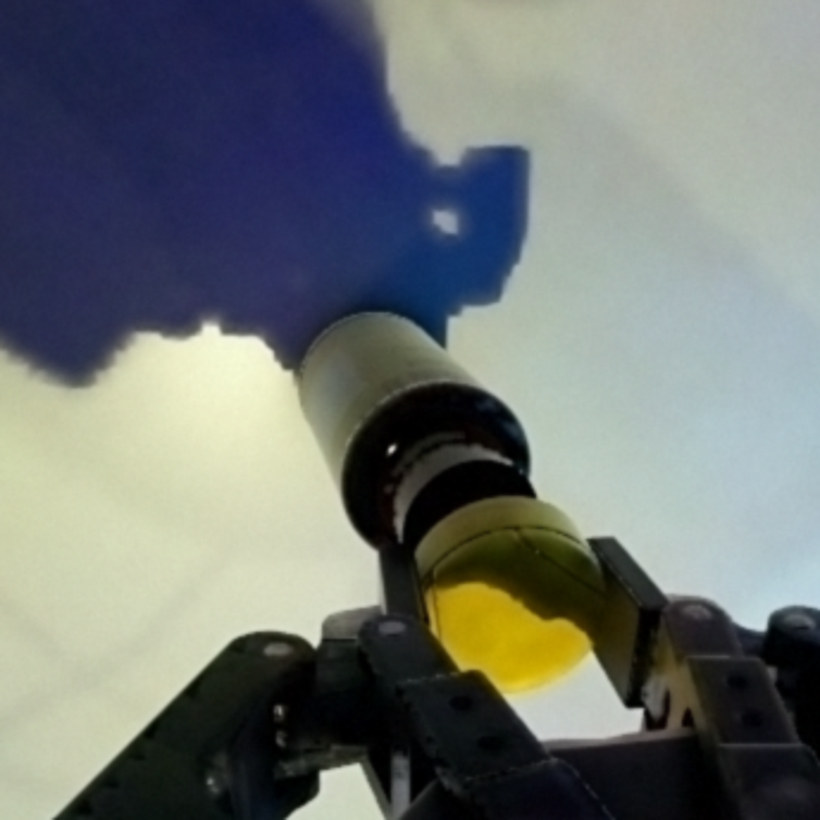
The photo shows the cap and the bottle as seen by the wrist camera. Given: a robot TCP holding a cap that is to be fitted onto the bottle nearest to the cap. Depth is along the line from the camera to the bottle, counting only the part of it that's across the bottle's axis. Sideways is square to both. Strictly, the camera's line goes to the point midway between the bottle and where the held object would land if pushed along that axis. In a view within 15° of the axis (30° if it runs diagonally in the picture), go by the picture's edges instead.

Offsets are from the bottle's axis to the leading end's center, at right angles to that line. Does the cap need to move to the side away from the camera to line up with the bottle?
No

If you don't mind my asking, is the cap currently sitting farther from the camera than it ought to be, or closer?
farther

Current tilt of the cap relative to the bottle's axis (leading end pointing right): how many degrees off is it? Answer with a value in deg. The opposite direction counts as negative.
10.1

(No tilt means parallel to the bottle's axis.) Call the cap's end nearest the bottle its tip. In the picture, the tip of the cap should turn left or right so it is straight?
left

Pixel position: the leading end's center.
(499, 575)

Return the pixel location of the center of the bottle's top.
(472, 526)

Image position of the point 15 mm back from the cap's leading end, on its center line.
(513, 620)

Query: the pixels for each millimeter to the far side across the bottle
3.7

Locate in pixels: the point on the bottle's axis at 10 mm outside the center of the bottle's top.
(487, 548)

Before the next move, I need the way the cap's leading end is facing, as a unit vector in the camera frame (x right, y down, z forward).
[-0.02, -0.52, 0.85]

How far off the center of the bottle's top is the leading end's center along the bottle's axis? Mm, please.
12 mm

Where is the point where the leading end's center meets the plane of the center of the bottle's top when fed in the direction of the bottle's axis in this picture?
(481, 548)
